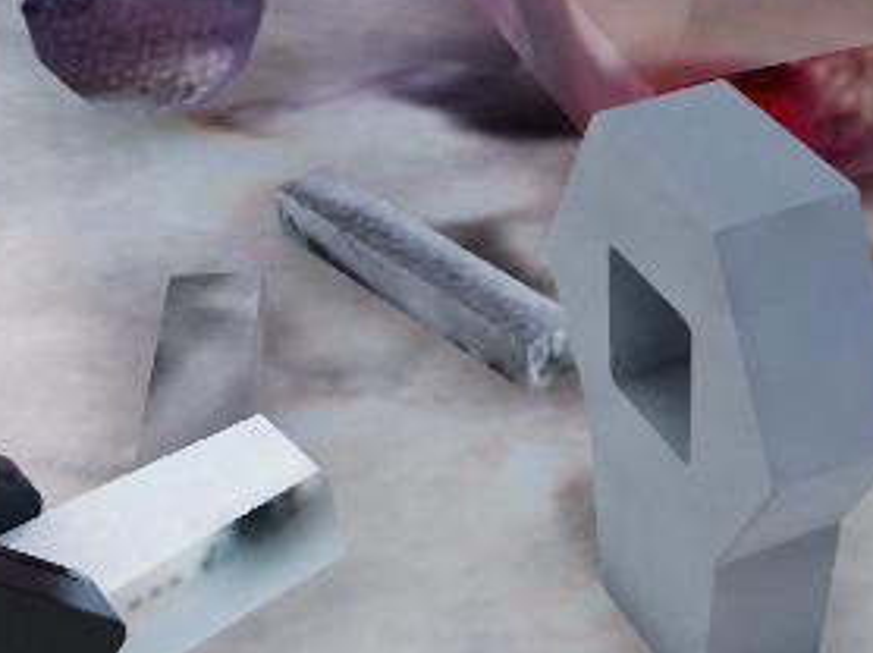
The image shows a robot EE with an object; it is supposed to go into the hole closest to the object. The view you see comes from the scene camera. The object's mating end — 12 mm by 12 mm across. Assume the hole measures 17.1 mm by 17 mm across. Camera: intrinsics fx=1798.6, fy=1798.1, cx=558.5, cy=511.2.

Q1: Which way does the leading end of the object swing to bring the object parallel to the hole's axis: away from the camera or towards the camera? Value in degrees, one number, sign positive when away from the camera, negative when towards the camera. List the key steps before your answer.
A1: If it were straight, the object would be seen about 79° from end-on
It's seen about 77° from end-on
Its rear end leans 79 - 77 = 2° towards the camera, so its leading end points away from the camera
Answer: -2
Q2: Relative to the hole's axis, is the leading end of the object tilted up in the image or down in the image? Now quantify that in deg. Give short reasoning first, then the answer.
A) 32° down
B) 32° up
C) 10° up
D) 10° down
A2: Leading end at (309,481)
20 mm back along its center line: (115,584)
If it were straight, that would be at (99,549)
The difference has a component of 38.7 px down in the image
At about 11.19 px/mm, that's 38.7 / 11.19 = 3.5 mm
Its rear end leans asin(3.5 / 20) = 10° that way, so its leading end points up in the image
Answer: C
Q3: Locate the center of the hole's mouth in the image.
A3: (648,354)
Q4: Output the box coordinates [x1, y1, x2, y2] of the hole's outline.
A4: [607, 240, 692, 470]
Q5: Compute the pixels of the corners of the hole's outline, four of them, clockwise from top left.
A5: (607,240), (692,327), (689,470), (610,379)
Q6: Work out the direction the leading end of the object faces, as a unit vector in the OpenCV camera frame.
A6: [0.82, -0.47, 0.33]
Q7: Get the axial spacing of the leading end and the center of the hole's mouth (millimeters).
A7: 35.9 mm
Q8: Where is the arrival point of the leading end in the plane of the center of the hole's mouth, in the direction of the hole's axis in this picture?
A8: (649,371)
